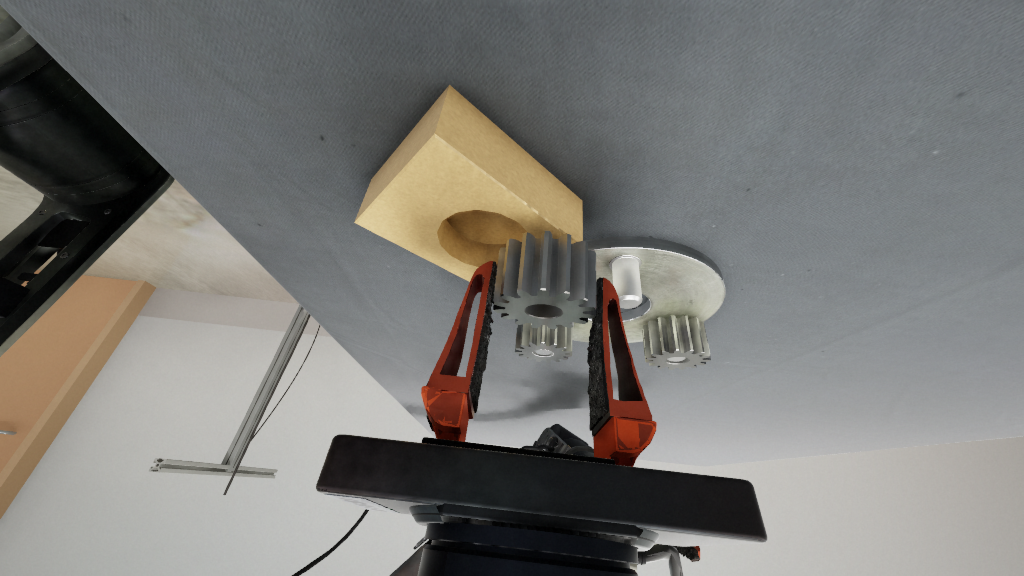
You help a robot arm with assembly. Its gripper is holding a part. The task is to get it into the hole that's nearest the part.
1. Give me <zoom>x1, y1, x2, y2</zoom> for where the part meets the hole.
<zoom>330, 0, 710, 380</zoom>
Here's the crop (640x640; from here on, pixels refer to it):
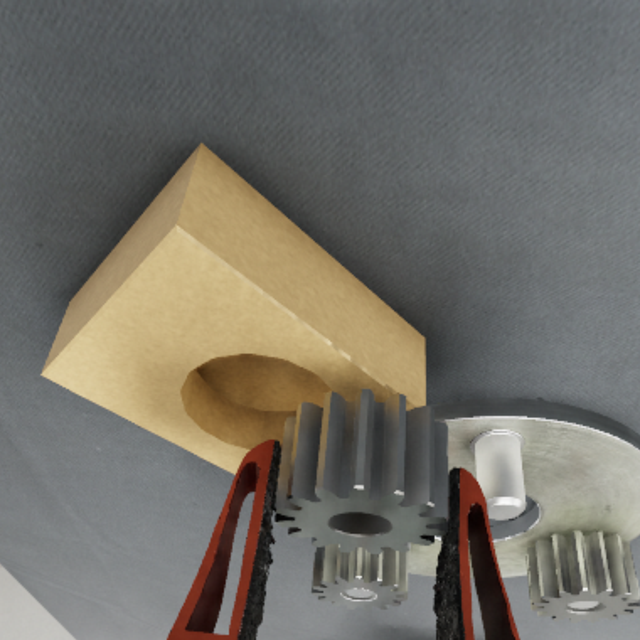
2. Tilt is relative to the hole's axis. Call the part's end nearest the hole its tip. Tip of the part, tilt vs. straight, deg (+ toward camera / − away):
4°
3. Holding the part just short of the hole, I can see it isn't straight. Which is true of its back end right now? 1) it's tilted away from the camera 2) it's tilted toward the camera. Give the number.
1
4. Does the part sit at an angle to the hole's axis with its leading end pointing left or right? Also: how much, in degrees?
0°
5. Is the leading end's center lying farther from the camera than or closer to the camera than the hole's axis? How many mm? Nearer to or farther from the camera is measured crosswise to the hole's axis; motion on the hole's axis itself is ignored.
3.0 mm closer
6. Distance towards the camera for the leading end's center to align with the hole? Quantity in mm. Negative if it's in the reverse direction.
-3.0
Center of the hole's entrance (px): (260, 408)
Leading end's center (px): (365, 434)
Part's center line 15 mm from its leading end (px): (362, 486)
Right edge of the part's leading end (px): (446, 443)
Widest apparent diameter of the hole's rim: 161 px
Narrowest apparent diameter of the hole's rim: 95 px
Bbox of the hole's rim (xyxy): [181, 354, 340, 452]
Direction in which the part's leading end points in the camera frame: [0.09, -0.90, 0.43]
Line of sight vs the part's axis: 60°
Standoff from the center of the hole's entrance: 7.0 mm
